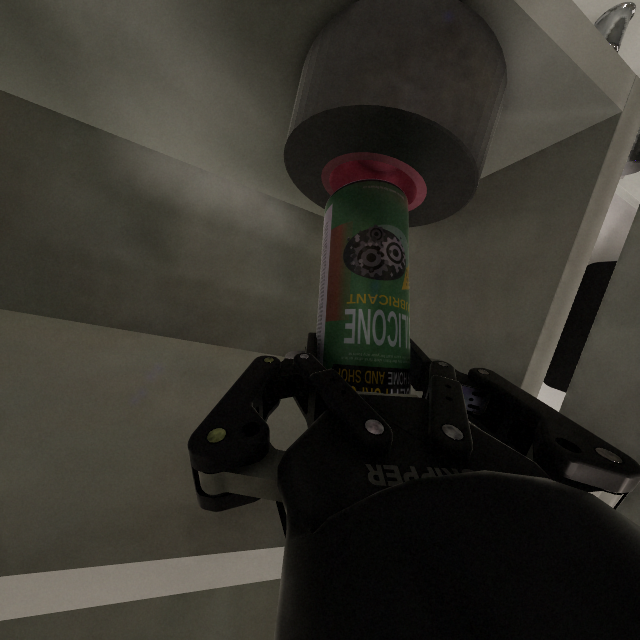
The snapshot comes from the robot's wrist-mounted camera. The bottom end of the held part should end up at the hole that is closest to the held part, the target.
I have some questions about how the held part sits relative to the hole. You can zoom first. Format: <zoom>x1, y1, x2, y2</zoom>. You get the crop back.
<zoom>200, 120, 560, 480</zoom>
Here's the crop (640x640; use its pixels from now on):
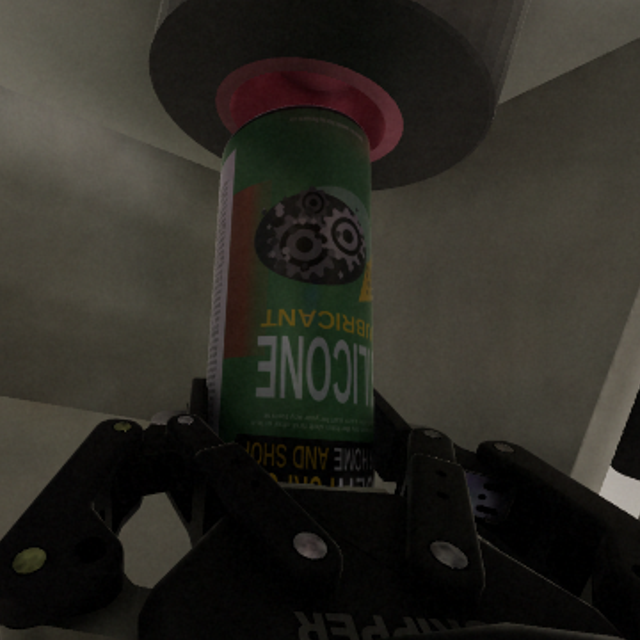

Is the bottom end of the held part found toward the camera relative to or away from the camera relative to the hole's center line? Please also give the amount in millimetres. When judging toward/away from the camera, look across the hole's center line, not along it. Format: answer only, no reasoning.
away, 4 mm

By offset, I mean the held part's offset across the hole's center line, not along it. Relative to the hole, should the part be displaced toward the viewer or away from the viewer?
Toward the viewer

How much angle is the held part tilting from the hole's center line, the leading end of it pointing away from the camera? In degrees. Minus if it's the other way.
15

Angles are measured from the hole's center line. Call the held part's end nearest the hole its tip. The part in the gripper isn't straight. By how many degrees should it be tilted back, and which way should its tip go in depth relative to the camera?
15°, tip toward the camera

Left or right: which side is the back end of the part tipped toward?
Right

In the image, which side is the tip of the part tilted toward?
Left

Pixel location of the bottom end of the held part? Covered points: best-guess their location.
x=293, y=160

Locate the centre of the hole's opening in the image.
x=304, y=125

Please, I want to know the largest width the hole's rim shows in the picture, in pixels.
157 px

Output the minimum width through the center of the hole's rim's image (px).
88 px

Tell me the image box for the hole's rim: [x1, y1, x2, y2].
[230, 71, 385, 163]

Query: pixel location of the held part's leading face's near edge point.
x=304, y=100

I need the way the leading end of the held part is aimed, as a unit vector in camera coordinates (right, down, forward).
[0.06, -0.98, 0.18]

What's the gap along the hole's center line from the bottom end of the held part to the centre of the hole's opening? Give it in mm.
14 mm

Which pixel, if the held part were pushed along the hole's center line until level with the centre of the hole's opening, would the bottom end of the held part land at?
x=301, y=129

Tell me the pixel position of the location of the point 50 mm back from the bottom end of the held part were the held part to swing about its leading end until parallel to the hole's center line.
x=264, y=266

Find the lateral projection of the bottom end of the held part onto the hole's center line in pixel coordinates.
x=295, y=156
